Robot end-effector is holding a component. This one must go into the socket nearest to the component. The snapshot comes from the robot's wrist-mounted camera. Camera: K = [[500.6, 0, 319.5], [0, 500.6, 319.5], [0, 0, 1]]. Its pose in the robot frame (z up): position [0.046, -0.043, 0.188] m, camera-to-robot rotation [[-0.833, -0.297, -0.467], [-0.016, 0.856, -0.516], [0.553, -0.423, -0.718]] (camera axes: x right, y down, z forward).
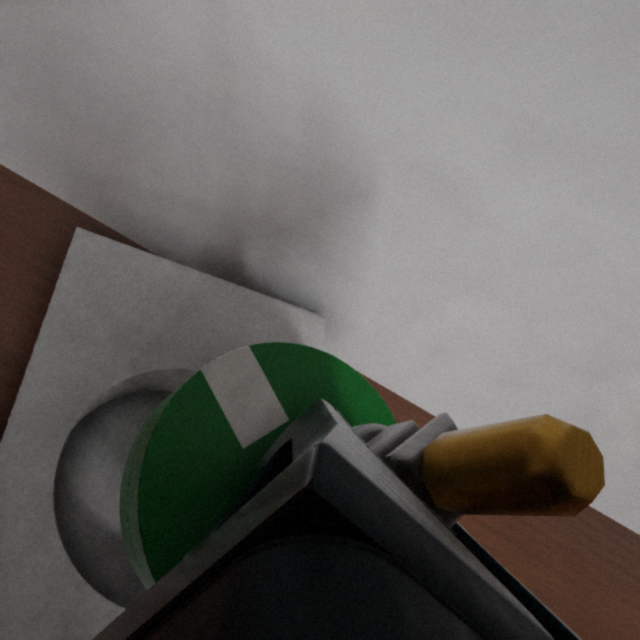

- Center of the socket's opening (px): (185, 479)
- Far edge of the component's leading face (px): (349, 443)
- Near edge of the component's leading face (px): (125, 548)
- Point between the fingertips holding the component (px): (347, 456)
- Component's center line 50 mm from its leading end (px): (340, 481)
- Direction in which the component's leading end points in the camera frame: [-0.47, 0.31, 0.83]
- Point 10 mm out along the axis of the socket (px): (197, 473)
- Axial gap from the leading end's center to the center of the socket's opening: 25.2 mm
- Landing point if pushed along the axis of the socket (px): (217, 502)
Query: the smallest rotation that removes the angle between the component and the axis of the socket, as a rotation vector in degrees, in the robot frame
[9, -5, 0]
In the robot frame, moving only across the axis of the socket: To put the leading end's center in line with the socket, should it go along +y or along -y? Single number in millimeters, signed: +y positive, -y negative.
-5.7
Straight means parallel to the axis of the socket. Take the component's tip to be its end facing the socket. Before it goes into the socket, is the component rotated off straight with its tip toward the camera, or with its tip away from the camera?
It's rotated with its tip away from the camera.
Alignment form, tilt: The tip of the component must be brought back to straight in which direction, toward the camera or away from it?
The tip must be brought back 9° toward the camera.
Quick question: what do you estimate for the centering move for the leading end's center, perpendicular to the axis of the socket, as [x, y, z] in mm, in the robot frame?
[11.7, -5.7, 0.0]
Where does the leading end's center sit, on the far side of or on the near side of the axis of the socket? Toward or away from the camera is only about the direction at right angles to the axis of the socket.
Far side
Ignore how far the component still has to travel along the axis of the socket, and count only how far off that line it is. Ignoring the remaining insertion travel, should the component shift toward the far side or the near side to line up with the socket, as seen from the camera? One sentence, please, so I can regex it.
It should shift toward the near side.
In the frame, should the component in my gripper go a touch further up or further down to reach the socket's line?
up
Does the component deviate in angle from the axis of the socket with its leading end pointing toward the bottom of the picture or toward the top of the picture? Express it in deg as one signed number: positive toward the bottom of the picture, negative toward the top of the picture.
-5
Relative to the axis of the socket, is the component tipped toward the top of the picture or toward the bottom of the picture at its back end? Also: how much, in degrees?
Down, 5°
